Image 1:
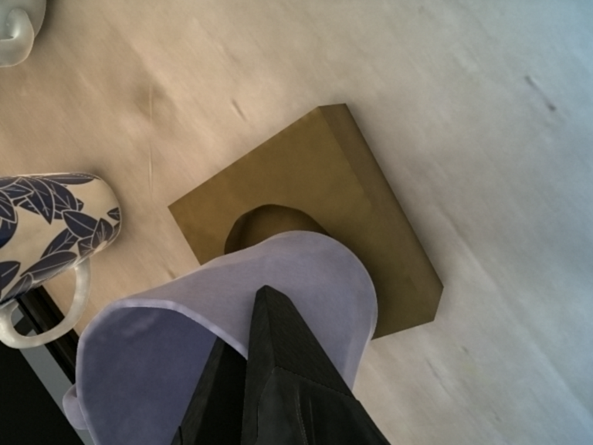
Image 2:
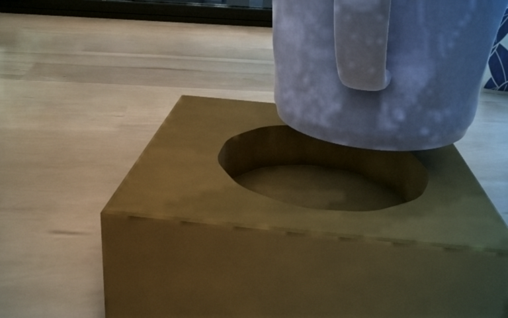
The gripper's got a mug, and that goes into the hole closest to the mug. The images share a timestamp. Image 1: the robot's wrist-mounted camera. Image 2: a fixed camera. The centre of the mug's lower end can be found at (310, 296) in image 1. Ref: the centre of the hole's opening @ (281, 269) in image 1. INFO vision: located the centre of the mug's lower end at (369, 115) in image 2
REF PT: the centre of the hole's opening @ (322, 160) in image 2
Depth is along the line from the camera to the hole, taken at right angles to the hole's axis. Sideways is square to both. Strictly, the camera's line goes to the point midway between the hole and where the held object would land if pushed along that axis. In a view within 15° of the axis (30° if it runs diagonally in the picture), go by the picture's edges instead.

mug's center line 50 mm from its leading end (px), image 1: (260, 346)
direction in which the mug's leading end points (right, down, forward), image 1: [0.43, -0.25, 0.87]
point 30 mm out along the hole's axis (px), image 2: (332, 77)
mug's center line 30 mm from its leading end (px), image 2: (380, 32)
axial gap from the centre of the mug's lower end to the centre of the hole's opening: 12.8 mm
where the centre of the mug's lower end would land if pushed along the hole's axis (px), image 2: (364, 147)
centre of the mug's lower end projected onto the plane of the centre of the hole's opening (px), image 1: (319, 286)

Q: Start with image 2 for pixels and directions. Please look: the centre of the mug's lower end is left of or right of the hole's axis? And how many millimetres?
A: right, 14.3 mm

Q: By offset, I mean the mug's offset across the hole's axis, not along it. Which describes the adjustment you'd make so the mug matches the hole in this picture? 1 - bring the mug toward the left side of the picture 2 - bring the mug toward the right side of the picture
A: 1

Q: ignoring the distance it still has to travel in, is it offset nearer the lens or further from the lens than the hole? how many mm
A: further from the lens, 18.2 mm

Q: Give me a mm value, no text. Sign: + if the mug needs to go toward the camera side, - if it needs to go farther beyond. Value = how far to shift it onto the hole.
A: 18.2

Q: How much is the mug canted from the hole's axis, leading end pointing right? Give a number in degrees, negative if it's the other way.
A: 1
